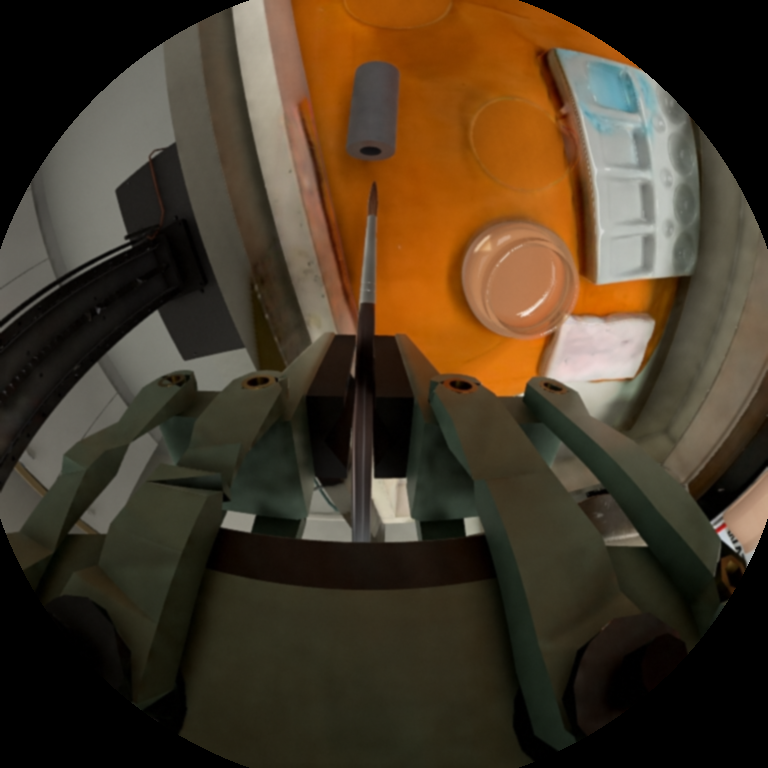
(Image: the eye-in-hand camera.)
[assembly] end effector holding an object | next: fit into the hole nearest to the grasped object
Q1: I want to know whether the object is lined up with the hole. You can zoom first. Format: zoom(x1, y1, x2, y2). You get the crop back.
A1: zoom(310, 130, 450, 270)
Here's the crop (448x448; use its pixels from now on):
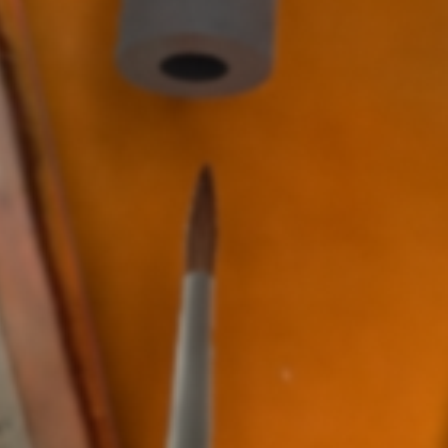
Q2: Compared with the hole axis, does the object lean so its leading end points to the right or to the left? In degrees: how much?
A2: 0°
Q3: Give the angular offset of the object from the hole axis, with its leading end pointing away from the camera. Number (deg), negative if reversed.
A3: +13
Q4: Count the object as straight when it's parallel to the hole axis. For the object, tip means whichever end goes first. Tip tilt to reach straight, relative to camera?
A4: 13° toward the camera.
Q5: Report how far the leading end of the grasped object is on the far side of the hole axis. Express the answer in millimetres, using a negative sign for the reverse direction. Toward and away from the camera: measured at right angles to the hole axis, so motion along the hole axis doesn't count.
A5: +4
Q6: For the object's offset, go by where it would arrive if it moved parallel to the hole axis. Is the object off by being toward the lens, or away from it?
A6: Away from the lens, 4 mm.
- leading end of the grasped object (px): (206, 163)
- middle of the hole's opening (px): (194, 67)
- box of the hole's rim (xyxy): [159, 52, 228, 82]
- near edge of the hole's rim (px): (194, 52)
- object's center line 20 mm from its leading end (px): (198, 288)
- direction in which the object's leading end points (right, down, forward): [0.04, -0.99, -0.11]
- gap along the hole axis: 13 mm
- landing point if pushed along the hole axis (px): (212, 80)
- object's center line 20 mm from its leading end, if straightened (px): (198, 300)
